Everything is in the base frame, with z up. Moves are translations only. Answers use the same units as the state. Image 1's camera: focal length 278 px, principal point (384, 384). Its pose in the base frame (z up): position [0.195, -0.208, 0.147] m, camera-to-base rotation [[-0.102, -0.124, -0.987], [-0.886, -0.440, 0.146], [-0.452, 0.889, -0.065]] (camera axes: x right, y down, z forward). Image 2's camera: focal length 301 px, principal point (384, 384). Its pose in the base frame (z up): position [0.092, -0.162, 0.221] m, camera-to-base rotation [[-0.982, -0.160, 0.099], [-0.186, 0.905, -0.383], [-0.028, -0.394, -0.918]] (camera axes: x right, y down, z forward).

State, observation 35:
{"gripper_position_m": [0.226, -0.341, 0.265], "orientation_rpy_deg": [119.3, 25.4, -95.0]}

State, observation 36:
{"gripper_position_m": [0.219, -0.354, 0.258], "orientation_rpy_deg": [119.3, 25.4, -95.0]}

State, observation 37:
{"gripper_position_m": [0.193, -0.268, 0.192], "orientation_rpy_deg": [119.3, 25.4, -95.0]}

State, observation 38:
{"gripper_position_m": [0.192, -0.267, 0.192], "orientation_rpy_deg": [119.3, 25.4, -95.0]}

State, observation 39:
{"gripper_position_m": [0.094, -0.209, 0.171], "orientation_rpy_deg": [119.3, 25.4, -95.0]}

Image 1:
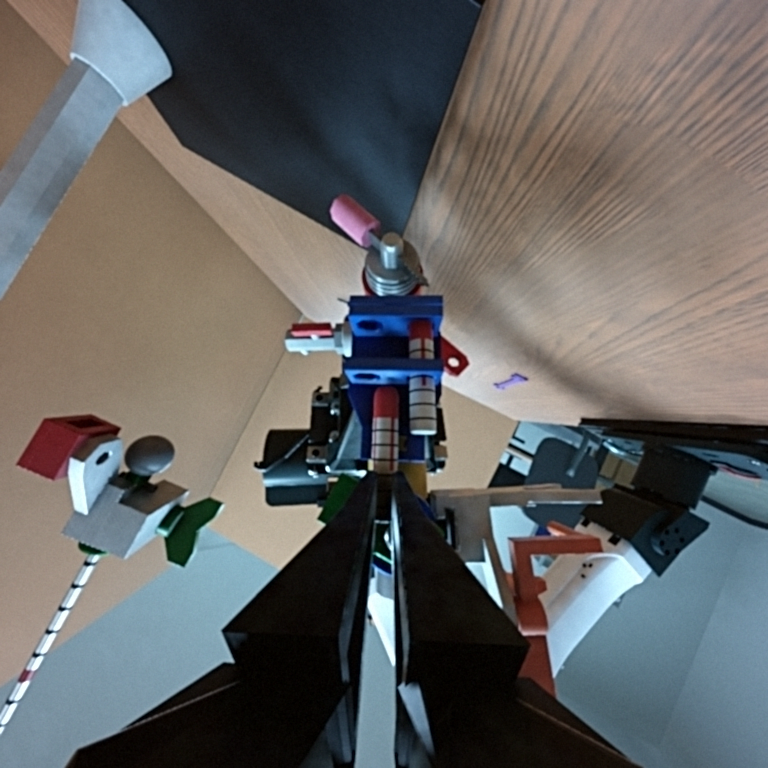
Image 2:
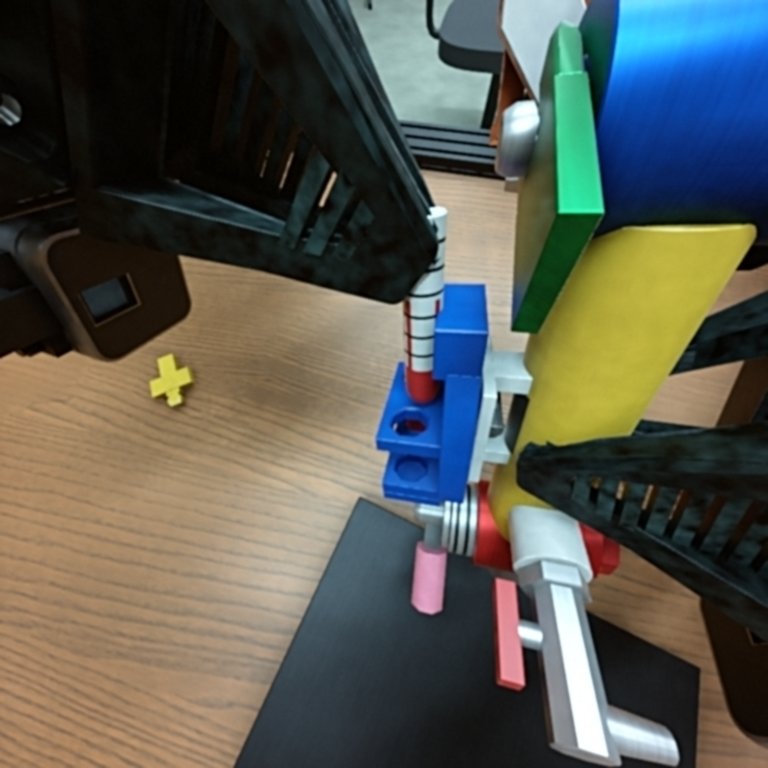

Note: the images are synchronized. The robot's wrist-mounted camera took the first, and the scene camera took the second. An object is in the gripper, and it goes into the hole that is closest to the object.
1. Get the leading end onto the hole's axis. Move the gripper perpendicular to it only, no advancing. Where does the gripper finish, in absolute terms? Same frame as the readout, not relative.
[0.097, -0.202, 0.174]
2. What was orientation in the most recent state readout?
[119.3, 25.4, -95.0]
